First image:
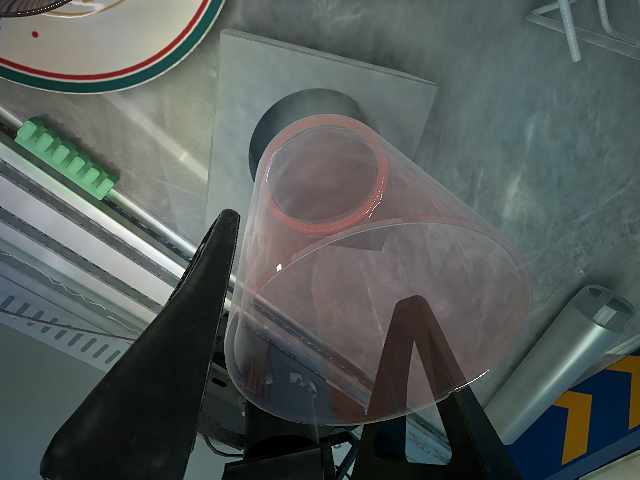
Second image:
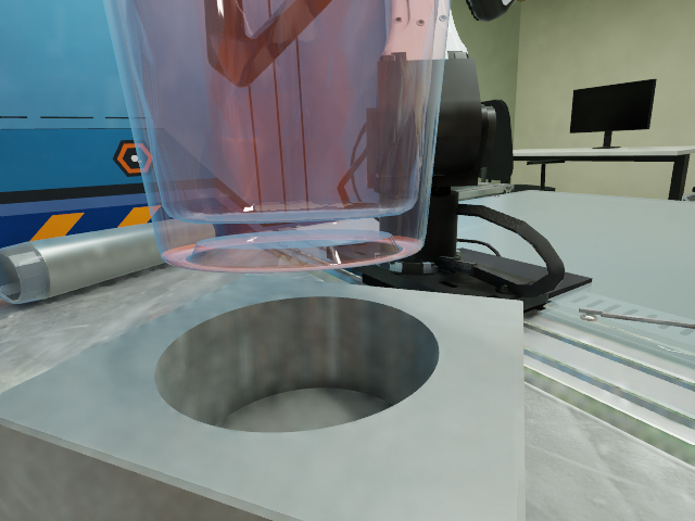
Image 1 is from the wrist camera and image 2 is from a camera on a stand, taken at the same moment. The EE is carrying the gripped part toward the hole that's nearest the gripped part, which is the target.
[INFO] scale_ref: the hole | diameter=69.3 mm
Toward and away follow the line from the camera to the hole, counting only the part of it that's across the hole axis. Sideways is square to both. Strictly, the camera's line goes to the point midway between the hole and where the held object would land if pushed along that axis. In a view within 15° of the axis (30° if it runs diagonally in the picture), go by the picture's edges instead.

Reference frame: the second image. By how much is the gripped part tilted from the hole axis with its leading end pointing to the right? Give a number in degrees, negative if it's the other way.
-1

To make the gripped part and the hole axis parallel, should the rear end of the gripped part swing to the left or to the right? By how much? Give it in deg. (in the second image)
left, 1 deg

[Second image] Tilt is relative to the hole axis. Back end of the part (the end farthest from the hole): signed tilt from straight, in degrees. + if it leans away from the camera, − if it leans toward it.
6°

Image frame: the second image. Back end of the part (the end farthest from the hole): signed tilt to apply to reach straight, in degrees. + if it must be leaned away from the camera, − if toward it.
-6°

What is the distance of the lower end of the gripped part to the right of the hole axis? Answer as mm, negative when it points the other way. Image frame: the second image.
0.6
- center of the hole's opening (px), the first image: [317, 160]
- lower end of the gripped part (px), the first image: [323, 179]
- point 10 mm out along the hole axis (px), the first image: [319, 166]
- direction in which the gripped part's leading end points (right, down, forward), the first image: [-0.16, -0.59, 0.79]
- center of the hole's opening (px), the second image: [301, 343]
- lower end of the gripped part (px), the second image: [297, 251]
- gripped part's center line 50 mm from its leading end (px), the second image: [286, 32]
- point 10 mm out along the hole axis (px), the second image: [298, 306]
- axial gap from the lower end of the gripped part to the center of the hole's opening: 24.1 mm
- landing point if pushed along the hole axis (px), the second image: [303, 341]
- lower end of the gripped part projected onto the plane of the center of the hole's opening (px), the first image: [316, 162]

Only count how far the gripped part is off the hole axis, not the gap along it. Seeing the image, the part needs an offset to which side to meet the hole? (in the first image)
The right

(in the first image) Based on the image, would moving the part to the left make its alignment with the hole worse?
Yes
